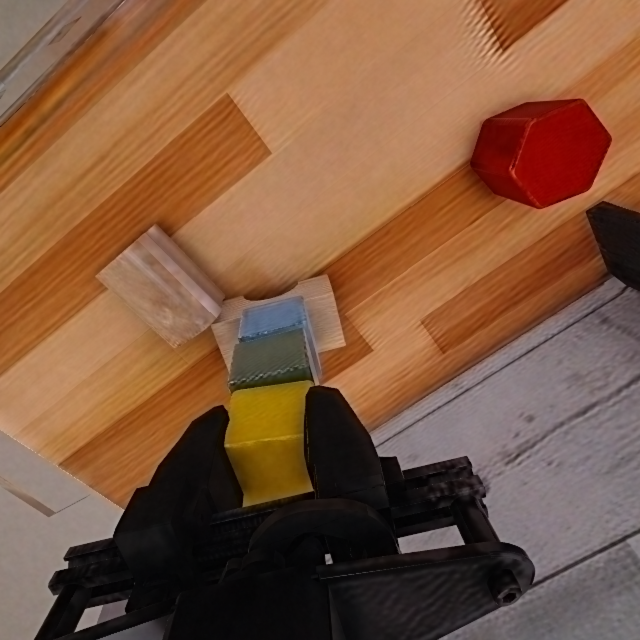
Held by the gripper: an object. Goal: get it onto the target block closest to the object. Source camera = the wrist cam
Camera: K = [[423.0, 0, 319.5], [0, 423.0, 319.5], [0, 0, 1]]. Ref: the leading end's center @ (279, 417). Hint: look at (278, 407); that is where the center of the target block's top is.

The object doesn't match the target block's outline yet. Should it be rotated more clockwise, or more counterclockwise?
It should be rotated more counterclockwise.
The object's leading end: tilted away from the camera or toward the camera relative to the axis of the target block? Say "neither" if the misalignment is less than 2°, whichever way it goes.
neither
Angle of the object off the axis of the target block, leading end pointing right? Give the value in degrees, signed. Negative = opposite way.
1
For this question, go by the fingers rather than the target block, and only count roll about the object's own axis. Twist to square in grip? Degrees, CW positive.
-6°
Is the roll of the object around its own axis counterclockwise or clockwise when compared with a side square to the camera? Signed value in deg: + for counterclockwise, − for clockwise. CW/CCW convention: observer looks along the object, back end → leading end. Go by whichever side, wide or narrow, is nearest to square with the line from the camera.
10
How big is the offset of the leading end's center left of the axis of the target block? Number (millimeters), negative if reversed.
0.0
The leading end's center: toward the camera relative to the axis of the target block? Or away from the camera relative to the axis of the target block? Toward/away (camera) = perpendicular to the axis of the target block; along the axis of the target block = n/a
away
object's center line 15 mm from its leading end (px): (278, 445)
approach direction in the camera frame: [-0.10, -0.43, 0.90]
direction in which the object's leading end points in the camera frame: [-0.07, -0.42, 0.91]
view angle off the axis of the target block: 37°
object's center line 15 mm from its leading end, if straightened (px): (279, 446)
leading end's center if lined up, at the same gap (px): (278, 409)
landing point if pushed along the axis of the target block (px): (279, 415)
